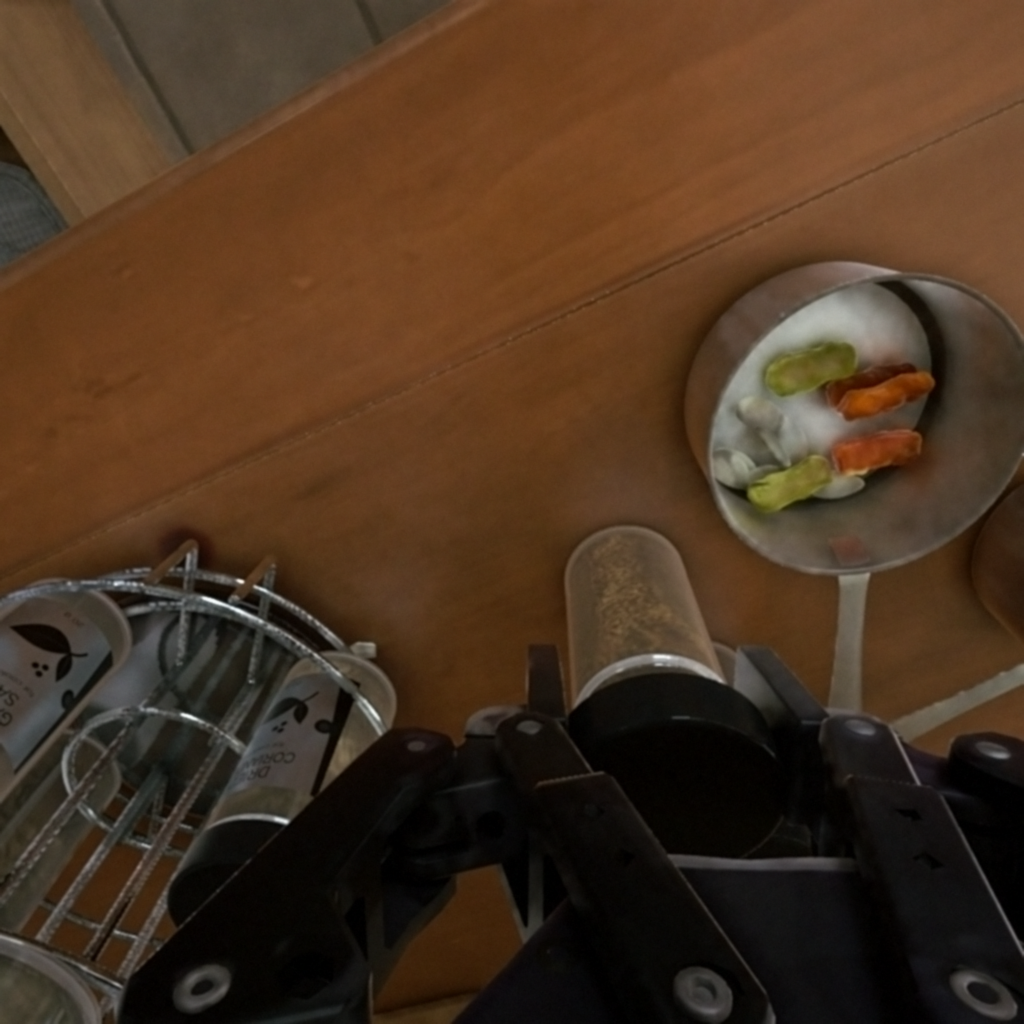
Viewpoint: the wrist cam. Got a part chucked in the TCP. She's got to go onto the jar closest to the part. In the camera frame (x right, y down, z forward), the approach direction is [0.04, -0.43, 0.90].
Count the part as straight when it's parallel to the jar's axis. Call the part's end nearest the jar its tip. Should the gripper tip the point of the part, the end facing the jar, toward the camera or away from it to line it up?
Away from it
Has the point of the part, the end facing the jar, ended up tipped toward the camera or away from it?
Toward the camera
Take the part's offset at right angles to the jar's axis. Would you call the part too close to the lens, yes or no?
Yes
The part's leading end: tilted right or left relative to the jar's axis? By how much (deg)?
right, 1°
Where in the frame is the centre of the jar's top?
(654, 725)
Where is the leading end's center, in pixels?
(661, 754)
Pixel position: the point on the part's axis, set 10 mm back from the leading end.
(668, 793)
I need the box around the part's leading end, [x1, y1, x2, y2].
[554, 671, 771, 825]
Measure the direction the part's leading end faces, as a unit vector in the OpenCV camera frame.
[0.04, -0.47, 0.88]
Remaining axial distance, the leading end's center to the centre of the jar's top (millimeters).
33.3 mm
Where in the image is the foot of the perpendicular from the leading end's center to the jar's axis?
(676, 831)
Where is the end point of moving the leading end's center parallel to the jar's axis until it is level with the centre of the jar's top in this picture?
(640, 655)
